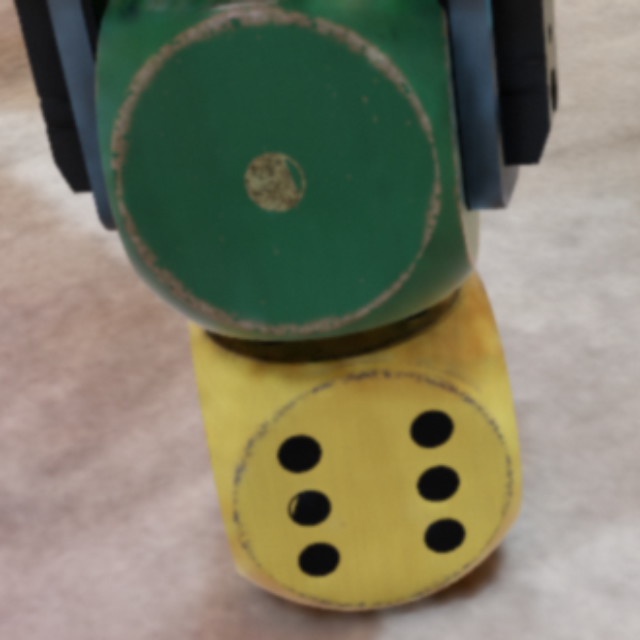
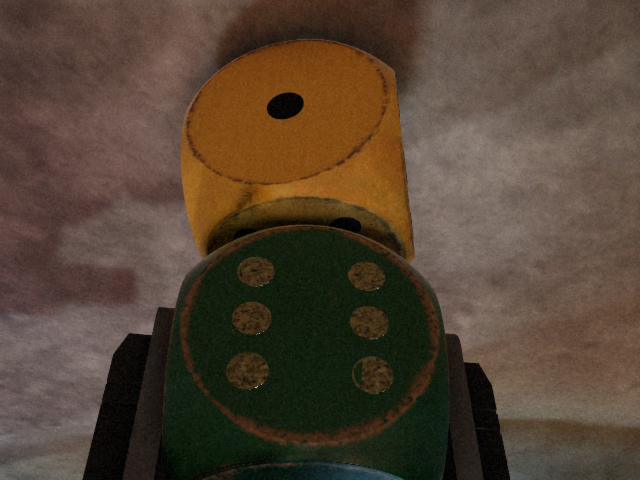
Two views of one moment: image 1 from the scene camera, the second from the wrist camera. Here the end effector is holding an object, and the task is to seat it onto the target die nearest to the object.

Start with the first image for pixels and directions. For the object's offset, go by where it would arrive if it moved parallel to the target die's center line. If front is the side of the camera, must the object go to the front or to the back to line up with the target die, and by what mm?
To the back, 5.6 mm.
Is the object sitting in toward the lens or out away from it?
in
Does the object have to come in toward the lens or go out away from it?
out
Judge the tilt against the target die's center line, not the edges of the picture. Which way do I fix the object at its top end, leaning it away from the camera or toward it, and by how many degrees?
Toward the camera, 5°
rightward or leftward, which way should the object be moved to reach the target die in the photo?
rightward
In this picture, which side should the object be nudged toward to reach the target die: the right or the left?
It should be nudged toward the right.
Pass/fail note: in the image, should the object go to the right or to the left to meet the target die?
To the right
